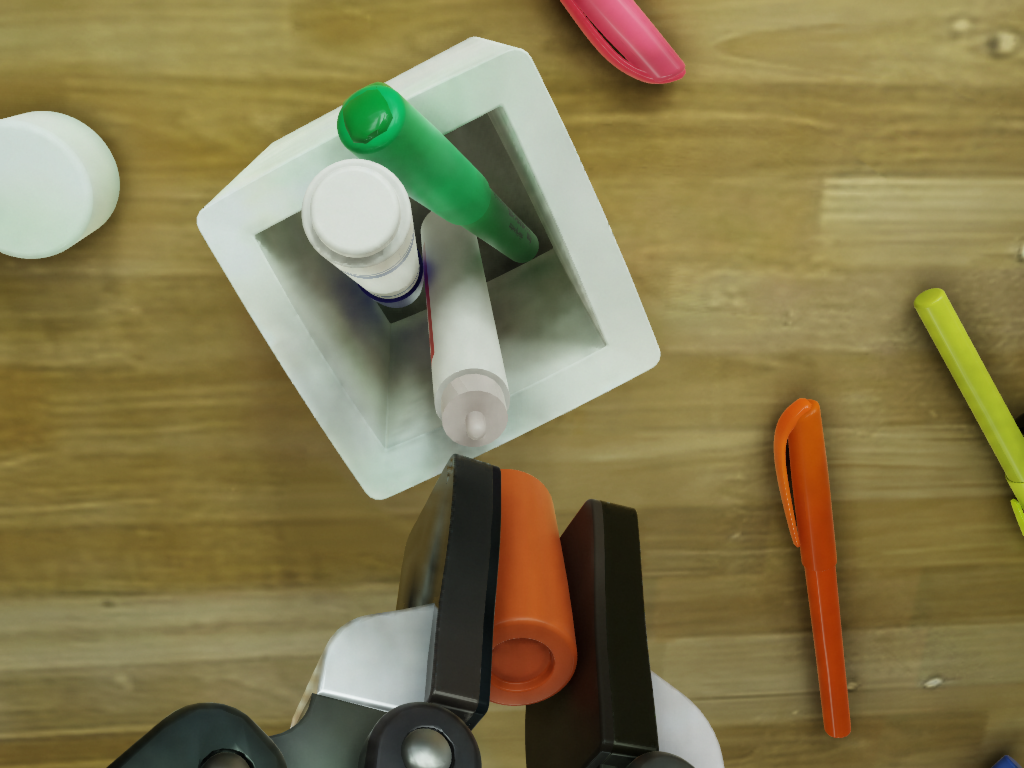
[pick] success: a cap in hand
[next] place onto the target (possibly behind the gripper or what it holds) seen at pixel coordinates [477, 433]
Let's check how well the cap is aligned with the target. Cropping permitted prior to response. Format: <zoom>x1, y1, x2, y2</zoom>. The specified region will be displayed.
<zoom>350, 360, 670, 680</zoom>
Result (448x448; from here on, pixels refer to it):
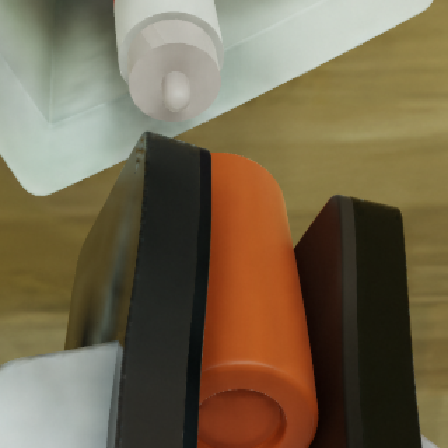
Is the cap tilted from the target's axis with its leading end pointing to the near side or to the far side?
Near side
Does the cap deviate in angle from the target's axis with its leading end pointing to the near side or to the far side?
Near side
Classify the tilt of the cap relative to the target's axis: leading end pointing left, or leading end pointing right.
Right
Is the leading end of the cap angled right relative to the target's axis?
Yes
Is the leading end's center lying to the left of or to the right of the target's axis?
Right
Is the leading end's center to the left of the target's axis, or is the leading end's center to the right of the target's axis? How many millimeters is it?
Right, 2 mm
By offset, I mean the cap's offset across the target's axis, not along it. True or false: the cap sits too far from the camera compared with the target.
True
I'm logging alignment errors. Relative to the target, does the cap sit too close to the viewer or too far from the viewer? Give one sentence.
It sits too far from the viewer.
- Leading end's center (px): (213, 211)
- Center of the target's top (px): (177, 102)
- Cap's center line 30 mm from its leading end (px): (234, 404)
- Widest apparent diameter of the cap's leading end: 143 px
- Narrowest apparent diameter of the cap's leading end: 117 px
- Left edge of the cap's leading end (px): (142, 222)
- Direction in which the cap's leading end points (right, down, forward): [-0.07, -0.46, 0.88]
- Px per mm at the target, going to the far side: 7.2
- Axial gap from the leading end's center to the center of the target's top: 24 mm
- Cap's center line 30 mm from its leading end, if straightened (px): (243, 376)
